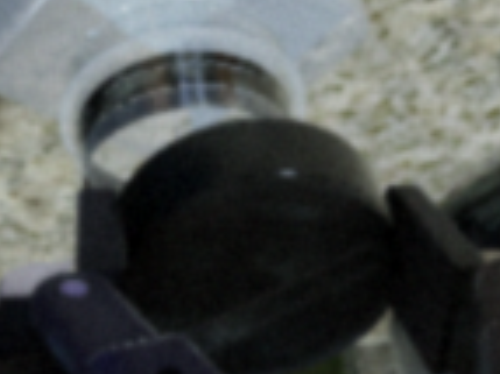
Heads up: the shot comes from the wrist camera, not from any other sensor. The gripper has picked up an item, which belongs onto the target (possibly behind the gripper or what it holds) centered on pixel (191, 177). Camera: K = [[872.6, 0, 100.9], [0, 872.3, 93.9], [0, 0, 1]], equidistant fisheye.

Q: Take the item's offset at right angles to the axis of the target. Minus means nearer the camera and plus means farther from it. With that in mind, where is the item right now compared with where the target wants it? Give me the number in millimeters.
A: -2.7 mm
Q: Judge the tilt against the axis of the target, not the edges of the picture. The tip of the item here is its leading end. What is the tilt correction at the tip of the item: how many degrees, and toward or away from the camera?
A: 13° toward the camera
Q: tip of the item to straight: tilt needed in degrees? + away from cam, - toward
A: -13°
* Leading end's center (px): [247, 224]
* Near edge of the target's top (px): [177, 103]
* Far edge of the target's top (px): [202, 236]
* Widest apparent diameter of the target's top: 229 px
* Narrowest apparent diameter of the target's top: 133 px
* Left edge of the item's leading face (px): [112, 245]
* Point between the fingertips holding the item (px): [249, 227]
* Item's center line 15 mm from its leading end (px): [258, 279]
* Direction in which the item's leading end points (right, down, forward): [-0.01, -0.58, 0.82]
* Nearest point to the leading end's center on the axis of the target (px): [199, 239]
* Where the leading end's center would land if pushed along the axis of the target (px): [237, 162]
